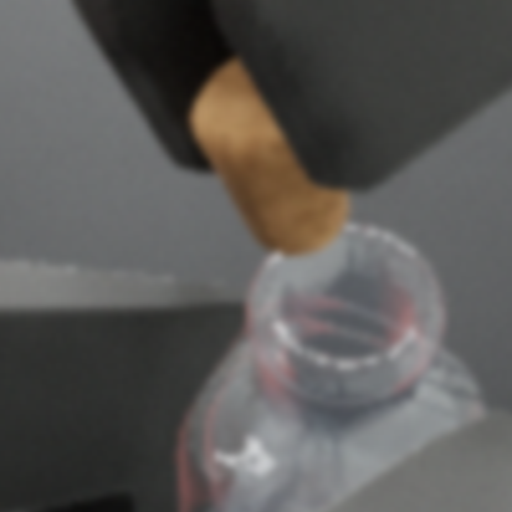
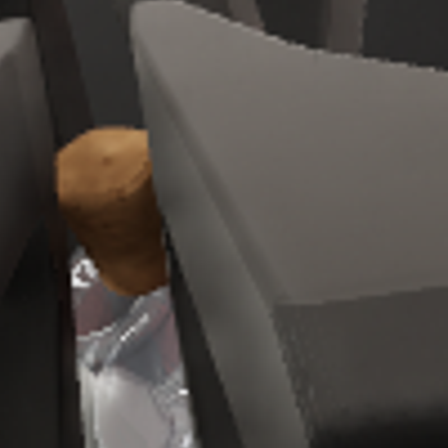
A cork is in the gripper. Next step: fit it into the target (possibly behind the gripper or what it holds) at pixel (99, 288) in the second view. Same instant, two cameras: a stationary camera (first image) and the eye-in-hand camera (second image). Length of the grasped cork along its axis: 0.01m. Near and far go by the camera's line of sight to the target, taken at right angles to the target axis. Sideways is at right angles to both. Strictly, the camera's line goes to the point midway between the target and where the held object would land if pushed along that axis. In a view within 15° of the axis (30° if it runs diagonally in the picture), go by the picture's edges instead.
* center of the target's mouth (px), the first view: (347, 297)
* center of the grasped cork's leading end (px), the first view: (301, 225)
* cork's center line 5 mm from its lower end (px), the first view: (283, 157)
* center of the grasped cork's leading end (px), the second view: (145, 274)
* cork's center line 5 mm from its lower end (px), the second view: (122, 218)
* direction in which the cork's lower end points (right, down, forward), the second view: [0.31, 0.84, 0.45]
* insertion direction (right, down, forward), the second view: [0.51, 0.73, 0.46]
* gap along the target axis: 1.1 mm
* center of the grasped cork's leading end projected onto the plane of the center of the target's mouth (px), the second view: (154, 284)
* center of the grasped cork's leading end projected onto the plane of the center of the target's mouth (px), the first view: (300, 239)

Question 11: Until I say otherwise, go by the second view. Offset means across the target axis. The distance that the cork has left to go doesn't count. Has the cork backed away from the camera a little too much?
No

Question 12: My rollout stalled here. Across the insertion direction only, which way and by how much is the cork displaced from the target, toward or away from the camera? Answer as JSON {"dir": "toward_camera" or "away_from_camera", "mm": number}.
{"dir": "toward_camera", "mm": 3.3}

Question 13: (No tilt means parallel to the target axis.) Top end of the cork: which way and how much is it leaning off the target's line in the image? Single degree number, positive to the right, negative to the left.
13°

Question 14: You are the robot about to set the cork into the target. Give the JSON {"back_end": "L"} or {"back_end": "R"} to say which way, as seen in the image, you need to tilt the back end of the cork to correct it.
{"back_end": "L"}

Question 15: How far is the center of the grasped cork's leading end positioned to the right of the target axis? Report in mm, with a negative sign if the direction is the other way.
2.9

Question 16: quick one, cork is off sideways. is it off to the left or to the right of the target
to the right

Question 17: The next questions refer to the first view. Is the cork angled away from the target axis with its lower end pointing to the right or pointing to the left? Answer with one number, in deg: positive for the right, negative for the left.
12

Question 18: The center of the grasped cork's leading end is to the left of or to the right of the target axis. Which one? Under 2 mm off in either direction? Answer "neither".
left

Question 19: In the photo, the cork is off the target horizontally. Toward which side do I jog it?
The right side
